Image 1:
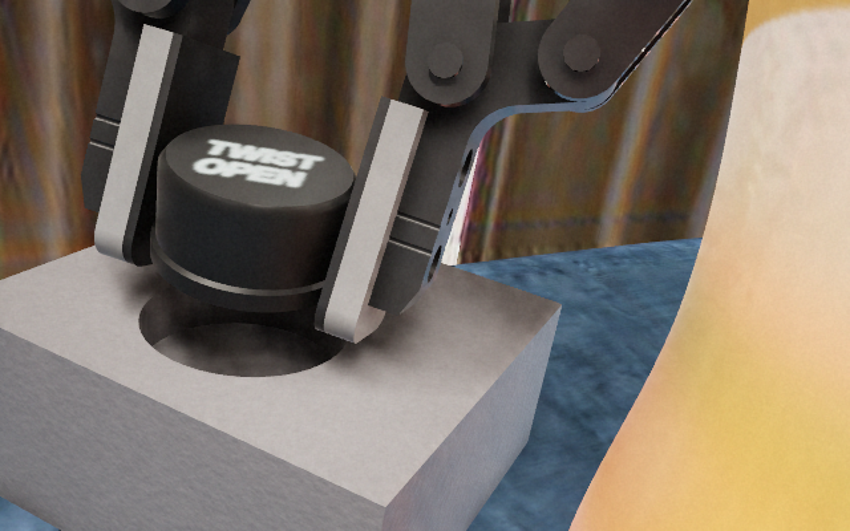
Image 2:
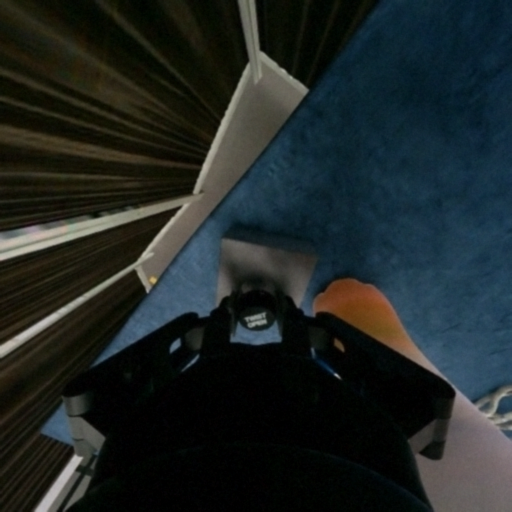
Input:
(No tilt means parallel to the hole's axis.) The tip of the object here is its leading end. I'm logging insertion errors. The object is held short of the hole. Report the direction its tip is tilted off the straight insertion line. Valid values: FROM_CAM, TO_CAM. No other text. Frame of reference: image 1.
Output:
FROM_CAM
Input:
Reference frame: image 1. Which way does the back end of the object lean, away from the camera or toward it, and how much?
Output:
Toward the camera, 7 degrees.
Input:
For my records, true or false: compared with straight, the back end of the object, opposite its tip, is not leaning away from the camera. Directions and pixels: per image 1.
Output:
True
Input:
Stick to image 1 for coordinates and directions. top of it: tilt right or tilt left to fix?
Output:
left
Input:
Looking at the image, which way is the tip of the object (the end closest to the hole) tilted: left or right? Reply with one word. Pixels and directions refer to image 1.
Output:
left
